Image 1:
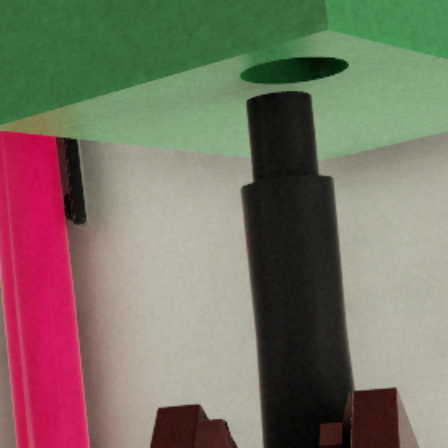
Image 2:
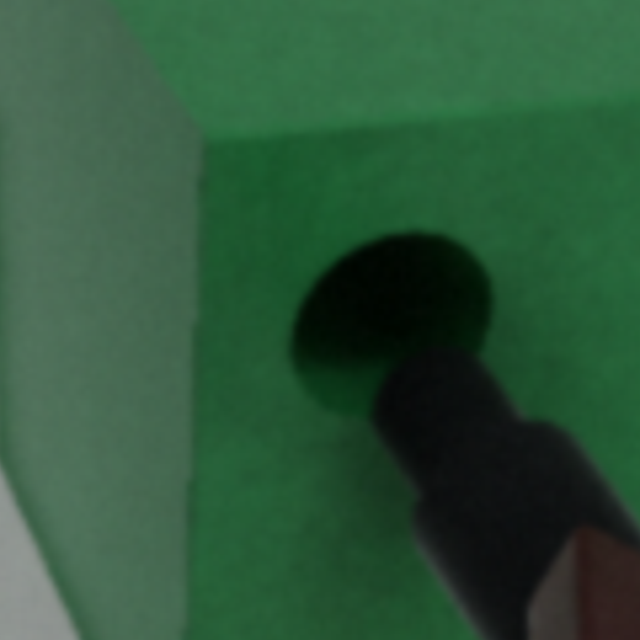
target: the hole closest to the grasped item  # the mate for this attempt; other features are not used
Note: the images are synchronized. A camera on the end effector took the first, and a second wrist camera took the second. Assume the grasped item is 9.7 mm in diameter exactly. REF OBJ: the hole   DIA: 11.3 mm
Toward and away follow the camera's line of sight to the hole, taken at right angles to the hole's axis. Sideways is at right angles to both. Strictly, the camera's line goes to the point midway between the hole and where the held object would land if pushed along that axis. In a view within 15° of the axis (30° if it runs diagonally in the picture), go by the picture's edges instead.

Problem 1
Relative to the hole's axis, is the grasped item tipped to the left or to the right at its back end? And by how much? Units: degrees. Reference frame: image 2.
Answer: 0°
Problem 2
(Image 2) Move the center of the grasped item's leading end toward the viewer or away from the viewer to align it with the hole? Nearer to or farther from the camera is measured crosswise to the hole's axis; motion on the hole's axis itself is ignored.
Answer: toward
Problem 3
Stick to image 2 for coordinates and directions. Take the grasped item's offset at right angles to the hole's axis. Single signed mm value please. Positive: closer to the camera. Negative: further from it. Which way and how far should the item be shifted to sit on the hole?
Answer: 4
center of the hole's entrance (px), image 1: (294, 70)
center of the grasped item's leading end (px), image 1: (278, 99)
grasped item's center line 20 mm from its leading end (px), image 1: (297, 292)
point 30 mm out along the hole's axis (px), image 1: (324, 371)
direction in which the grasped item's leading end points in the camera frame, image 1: [-0.12, -0.94, 0.32]
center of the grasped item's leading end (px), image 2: (431, 402)
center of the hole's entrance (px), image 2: (393, 328)
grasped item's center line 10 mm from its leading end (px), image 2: (510, 512)
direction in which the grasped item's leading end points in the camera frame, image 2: [-0.44, -0.59, 0.67]
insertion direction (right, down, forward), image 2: [-0.45, -0.60, 0.67]
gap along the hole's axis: 2 mm
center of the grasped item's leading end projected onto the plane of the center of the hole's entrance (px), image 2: (416, 381)
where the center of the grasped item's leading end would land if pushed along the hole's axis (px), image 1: (276, 80)
